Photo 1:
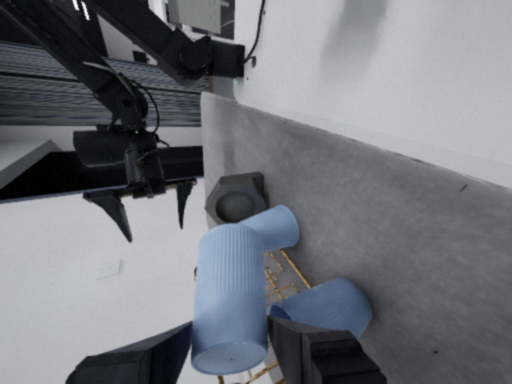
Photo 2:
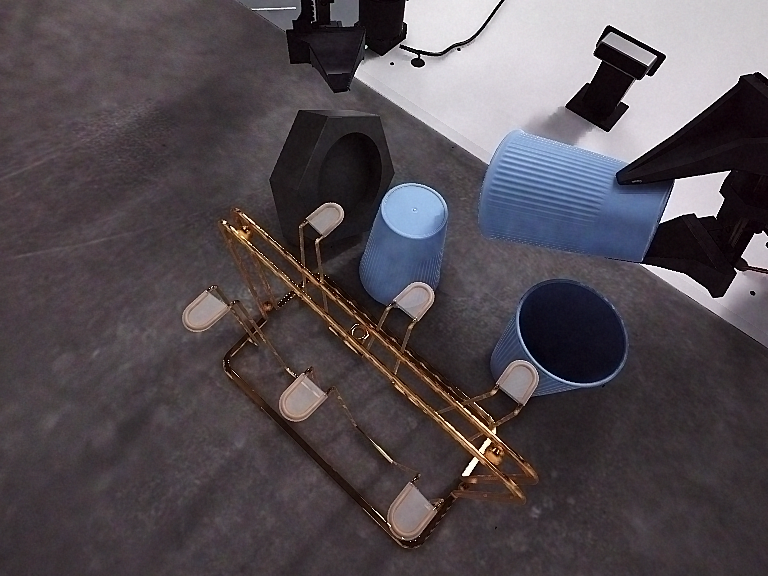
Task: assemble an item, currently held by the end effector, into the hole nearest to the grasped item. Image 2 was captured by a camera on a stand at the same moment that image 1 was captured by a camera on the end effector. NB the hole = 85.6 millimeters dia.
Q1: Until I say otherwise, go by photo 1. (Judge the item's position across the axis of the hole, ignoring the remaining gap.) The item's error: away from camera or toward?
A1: Toward the camera.

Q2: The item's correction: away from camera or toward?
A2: Away from the camera.

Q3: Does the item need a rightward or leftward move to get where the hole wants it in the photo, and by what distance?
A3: Rightward, 7.0 mm

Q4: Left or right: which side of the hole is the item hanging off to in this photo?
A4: left

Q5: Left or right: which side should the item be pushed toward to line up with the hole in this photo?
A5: right

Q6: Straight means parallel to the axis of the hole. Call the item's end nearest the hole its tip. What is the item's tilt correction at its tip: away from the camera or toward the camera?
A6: The tip needs 3° toward the camera.
